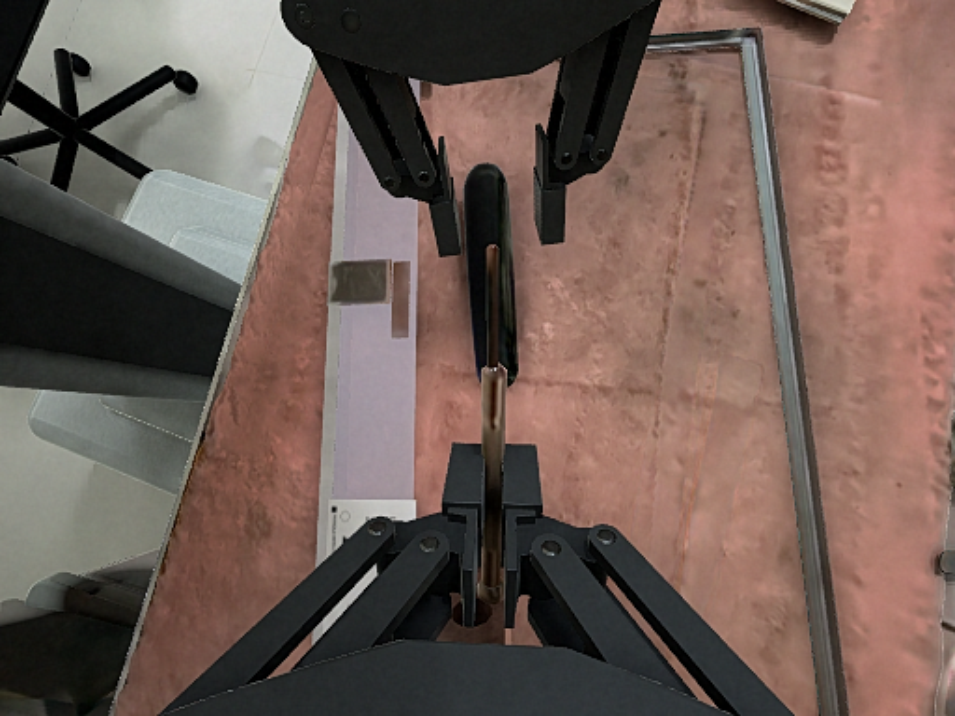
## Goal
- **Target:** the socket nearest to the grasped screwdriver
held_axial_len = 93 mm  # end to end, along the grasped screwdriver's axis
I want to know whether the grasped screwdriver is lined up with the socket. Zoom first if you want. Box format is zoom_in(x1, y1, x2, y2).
zoom_in(410, 510, 600, 700)
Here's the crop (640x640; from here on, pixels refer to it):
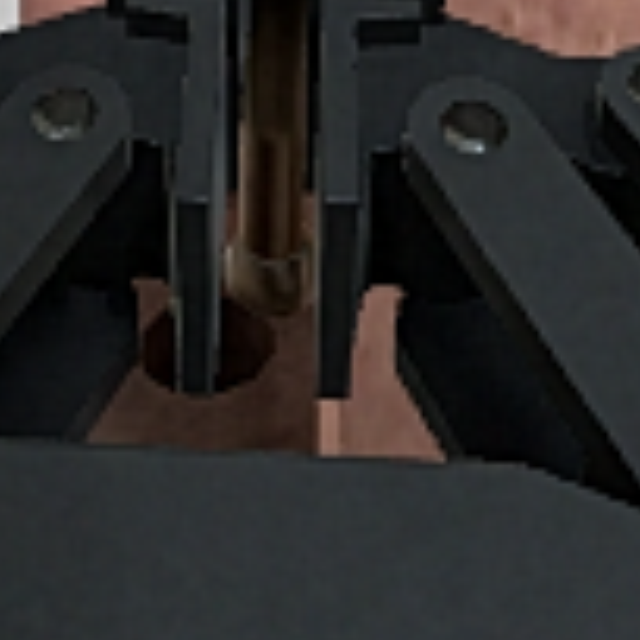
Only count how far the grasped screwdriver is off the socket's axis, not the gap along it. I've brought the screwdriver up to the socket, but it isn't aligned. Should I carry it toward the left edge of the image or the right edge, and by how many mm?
The left edge, 6 mm
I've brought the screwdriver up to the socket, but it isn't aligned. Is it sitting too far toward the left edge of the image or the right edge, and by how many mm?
The right edge, 6 mm
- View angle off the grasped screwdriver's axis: 36°
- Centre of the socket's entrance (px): (206, 343)
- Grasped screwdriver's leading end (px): (274, 277)
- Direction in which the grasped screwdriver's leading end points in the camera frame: [0.01, 0.90, 0.43]
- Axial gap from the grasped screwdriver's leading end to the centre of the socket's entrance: 6 mm
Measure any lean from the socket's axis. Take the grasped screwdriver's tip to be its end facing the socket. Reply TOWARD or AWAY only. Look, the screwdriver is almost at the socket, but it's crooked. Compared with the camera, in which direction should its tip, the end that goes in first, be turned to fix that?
TOWARD
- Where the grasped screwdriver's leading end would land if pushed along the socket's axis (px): (278, 343)
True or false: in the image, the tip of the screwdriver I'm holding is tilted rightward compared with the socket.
False
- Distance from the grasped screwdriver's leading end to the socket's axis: 6 mm
